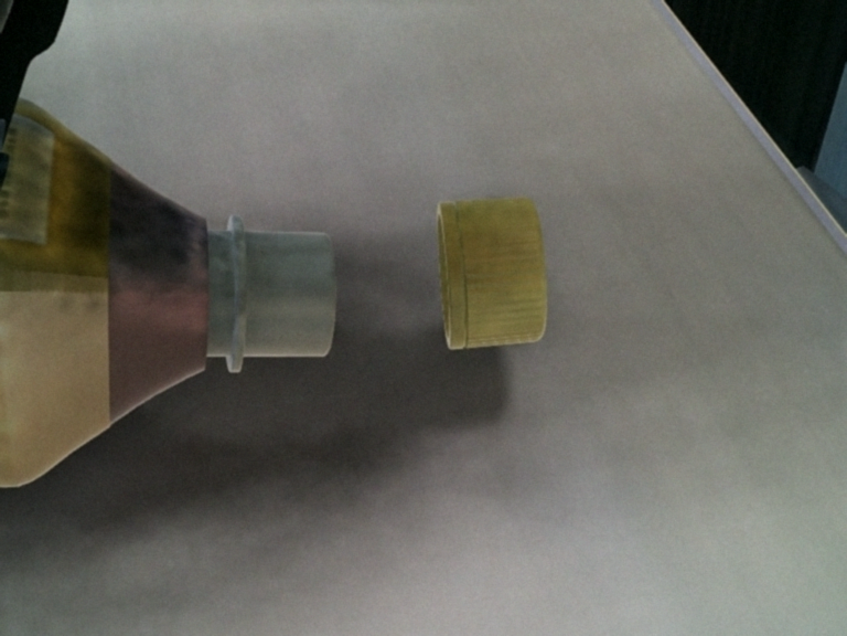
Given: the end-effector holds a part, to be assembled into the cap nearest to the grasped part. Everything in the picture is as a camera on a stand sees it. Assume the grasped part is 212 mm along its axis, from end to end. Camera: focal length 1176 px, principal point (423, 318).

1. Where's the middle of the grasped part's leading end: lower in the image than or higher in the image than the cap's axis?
Lower
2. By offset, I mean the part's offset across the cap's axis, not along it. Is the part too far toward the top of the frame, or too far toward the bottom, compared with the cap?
Too far toward the bottom
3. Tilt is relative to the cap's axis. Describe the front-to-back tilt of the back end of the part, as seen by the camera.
Leaning toward the camera
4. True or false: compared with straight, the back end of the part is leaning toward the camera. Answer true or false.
true
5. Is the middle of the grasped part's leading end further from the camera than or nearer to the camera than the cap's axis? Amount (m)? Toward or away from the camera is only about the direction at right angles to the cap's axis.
Unclear from this view: somewhere between 0.007 m nearer and 0.011 m further. I'd look again from closer, or from another side.
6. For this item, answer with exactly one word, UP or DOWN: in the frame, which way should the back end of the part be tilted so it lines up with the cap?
DOWN
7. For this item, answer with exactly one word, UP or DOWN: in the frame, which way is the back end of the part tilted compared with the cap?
UP
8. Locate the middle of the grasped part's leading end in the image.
(326, 294)
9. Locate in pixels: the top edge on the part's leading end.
(326, 232)
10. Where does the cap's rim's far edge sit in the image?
(440, 276)
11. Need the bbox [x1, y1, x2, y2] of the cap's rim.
[437, 213, 449, 338]
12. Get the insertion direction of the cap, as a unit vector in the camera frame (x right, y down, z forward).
[1.00, -0.08, 0.03]
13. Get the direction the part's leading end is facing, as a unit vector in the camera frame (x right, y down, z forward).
[0.97, 0.00, 0.24]
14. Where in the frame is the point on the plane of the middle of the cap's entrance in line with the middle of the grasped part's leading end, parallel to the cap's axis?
(443, 285)
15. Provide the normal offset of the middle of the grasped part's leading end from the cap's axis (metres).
0.003 m
